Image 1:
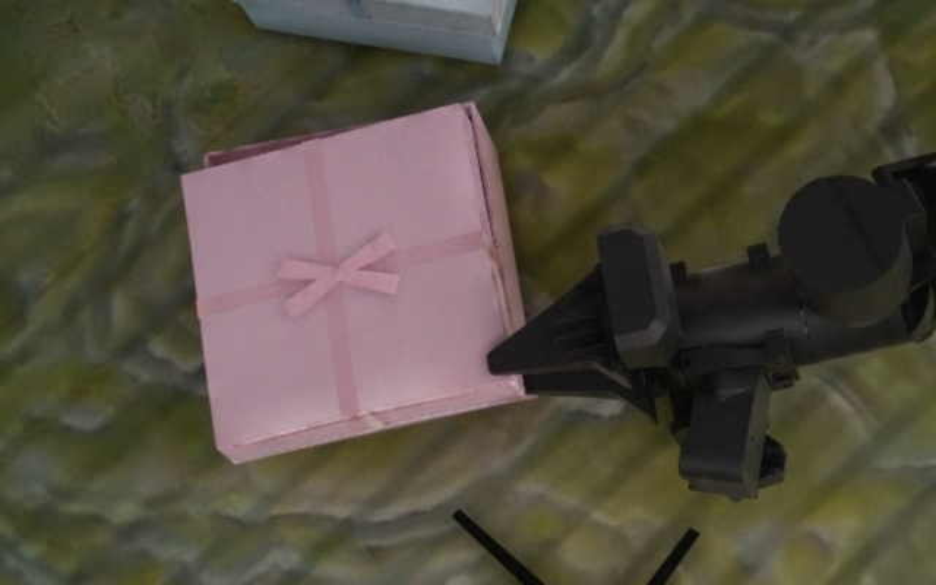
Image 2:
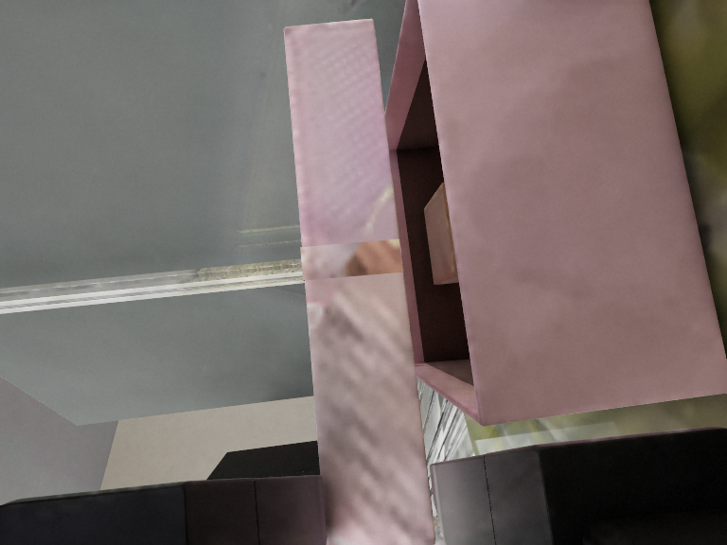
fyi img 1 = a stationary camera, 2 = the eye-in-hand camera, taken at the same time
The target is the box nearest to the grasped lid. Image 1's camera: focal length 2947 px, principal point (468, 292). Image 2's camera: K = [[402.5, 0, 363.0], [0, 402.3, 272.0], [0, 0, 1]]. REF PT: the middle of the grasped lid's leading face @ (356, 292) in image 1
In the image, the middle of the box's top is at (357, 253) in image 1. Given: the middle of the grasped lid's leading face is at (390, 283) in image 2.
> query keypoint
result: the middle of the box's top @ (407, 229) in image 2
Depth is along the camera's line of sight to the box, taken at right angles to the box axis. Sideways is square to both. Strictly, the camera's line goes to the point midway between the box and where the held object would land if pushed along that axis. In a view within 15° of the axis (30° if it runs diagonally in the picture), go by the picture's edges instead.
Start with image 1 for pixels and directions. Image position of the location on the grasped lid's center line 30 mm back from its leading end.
(341, 273)
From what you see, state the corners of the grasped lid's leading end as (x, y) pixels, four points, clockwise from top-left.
(195, 191), (475, 122), (525, 398), (234, 465)
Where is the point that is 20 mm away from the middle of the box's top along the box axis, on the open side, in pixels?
(349, 241)
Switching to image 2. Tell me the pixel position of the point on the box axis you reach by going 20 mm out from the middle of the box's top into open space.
(365, 233)
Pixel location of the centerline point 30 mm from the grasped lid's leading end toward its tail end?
(327, 290)
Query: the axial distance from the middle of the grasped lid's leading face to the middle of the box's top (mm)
11 mm
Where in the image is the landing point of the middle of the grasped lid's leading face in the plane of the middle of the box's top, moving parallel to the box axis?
(413, 280)
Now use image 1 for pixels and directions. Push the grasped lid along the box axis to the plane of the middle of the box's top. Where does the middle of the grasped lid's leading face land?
(360, 298)
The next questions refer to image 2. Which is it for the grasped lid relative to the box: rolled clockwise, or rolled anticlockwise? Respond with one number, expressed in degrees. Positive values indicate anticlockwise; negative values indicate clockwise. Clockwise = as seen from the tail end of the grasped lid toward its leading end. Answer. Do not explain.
1
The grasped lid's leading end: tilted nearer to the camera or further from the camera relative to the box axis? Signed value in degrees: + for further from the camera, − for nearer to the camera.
-4
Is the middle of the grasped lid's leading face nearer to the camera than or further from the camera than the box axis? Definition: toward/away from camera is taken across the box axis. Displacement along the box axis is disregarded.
nearer
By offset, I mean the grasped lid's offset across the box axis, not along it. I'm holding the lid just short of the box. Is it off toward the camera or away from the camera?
It's off toward the camera.
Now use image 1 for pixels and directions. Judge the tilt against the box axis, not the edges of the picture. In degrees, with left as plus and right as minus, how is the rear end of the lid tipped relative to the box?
+3°
